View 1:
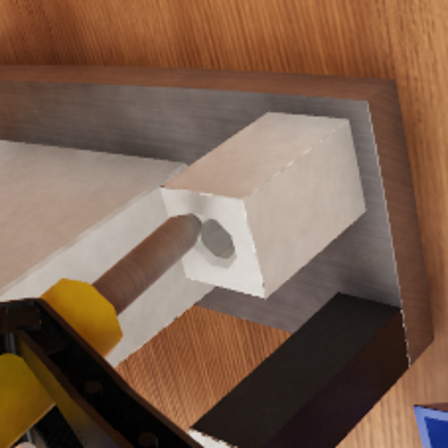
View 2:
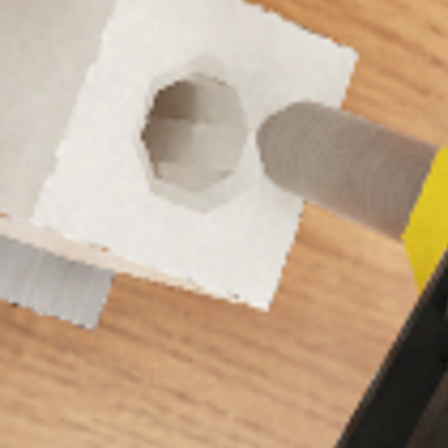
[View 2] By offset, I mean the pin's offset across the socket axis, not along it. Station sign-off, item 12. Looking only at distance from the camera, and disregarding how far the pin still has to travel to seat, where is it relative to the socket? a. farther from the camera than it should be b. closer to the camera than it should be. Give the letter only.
a

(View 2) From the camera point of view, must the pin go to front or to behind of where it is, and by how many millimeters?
To front, 6.0 mm

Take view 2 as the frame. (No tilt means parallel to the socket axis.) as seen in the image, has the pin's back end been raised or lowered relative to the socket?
it's been lowered.

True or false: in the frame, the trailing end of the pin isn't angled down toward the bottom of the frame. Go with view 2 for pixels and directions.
False
